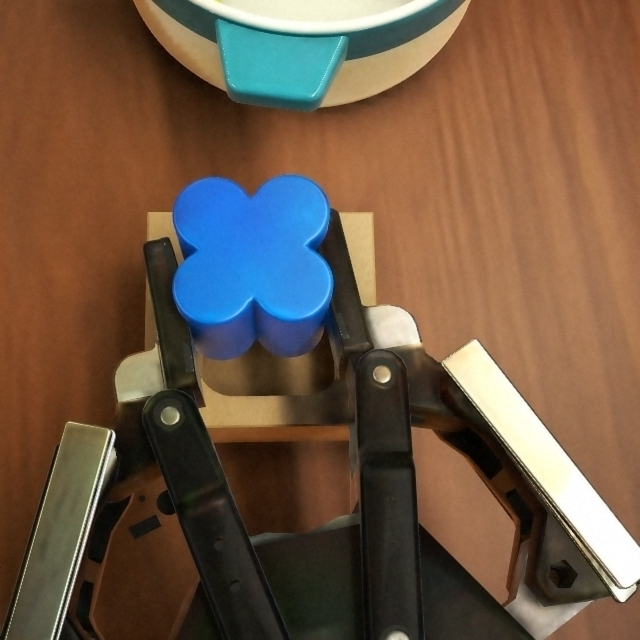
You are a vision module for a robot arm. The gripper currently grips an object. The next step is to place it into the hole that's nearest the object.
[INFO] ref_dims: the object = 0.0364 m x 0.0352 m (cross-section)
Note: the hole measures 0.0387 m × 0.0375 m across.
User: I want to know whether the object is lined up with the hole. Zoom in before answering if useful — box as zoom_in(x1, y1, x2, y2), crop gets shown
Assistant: zoom_in(90, 140, 460, 510)
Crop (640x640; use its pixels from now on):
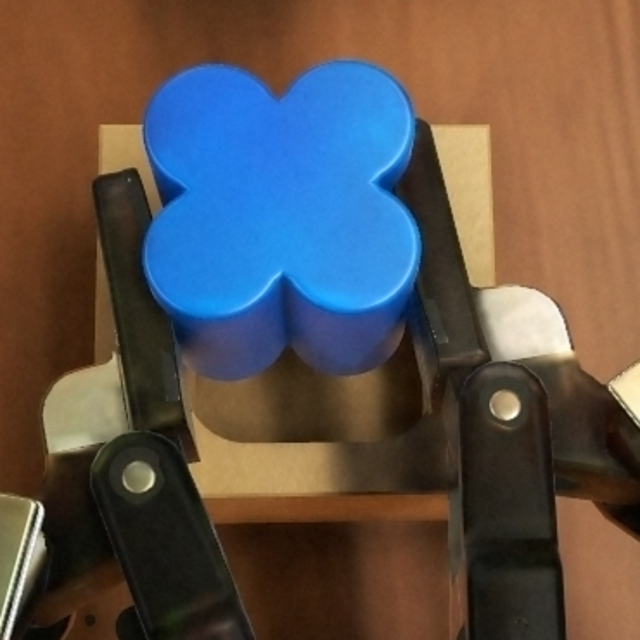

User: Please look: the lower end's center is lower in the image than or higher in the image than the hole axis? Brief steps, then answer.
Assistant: Lower end at [286, 268], hole at [310, 323]
Gap along the axis ≈ 4.2 mm
Pushed straight in, it lands at [286, 275]
Its miss has a component of 47.4 px up in the image
Scale that way ≈ 6.22 px/mm
Offset = 47.4 / 6.22 = 7.6 mm
So: Higher

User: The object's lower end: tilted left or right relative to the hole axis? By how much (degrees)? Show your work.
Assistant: Lower end at [286, 268]
30 mm back along its center line: [282, 209]
If it were straight, that would be at [284, 213]
The difference has a component of 1.8 px left
At about 7.36 px/mm, that's 1.8 / 7.36 = 0.2 mm
Its tail end leans asin(0.2 / 30) = 0° that way
So: 0°

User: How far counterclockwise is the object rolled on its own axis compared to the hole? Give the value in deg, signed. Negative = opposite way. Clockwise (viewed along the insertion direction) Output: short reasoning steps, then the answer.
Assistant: Across its lower end, its midline runs from [167, 273] to [403, 264]
Matched to the hole, that would run from [167, 269] to [403, 267]
So it's rolled about 2° counterclockwise
So: 2

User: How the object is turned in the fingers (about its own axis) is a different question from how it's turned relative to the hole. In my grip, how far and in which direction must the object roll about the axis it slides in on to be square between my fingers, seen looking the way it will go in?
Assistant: 9° counterclockwise

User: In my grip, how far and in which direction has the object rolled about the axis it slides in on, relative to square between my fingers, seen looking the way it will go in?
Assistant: 9° clockwise

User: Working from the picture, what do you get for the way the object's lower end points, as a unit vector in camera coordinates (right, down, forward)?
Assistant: [-0.05, 0.24, 0.97]

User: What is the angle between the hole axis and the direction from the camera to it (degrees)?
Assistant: 13°

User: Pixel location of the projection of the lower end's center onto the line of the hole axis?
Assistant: [310, 317]

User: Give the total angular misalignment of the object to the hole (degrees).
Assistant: 1°

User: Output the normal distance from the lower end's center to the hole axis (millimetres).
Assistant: 8.6 mm
